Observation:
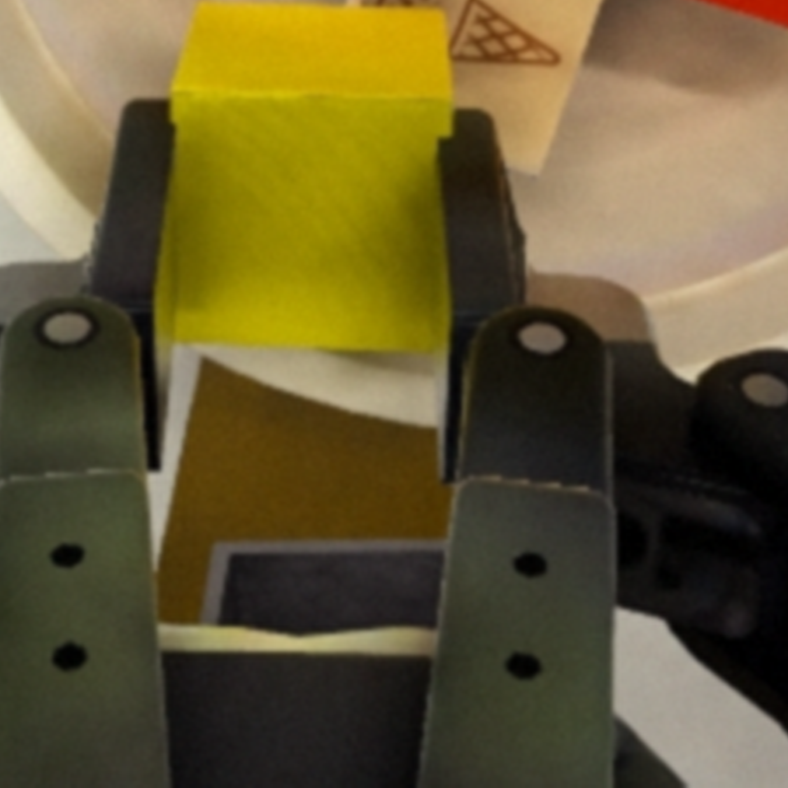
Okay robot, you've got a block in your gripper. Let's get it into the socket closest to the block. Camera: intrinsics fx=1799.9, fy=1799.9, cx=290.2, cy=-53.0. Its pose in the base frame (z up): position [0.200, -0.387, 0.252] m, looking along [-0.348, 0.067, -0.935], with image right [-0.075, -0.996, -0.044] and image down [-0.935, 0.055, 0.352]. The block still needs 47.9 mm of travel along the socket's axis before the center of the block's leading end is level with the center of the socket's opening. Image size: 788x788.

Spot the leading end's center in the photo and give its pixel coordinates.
(310, 286)
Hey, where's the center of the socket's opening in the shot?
(341, 637)
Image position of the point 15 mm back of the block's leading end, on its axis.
(313, 168)
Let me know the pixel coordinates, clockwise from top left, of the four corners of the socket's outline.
(228, 553), (467, 550), (473, 734), (199, 735)
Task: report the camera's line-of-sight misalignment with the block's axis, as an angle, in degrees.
63
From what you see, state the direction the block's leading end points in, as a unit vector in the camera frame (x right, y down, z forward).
[-0.02, 0.96, 0.29]
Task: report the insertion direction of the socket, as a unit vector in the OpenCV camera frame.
[0.07, 0.93, 0.35]
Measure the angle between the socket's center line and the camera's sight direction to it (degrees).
49
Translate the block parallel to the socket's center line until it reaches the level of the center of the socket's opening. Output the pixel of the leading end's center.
(337, 614)
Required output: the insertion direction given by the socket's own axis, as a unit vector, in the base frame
[-1.00, 0.00, 0.00]
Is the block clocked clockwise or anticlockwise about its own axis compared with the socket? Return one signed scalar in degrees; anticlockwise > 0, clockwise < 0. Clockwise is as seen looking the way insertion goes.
2
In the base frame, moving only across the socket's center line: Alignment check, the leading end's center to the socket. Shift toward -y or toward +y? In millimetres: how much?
1 mm -y
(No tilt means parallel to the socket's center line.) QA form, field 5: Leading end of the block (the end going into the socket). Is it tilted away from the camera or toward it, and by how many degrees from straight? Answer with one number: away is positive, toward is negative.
-3°
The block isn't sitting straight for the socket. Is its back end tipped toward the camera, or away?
Away
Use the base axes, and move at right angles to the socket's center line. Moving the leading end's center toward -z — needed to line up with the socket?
no
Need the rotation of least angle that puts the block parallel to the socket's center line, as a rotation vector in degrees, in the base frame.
[0, -4, 5]
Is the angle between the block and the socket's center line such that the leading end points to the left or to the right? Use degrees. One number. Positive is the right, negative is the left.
-5
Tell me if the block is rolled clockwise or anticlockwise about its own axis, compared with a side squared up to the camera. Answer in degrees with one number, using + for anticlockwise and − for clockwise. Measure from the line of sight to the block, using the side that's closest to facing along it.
-2
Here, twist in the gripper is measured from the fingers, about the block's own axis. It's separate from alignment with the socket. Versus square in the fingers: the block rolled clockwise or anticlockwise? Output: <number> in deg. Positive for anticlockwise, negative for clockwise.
-2
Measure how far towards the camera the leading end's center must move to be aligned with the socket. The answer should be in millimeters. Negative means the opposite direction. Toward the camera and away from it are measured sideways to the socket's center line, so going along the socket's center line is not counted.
4
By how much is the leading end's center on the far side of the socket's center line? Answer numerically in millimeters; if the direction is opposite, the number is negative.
4
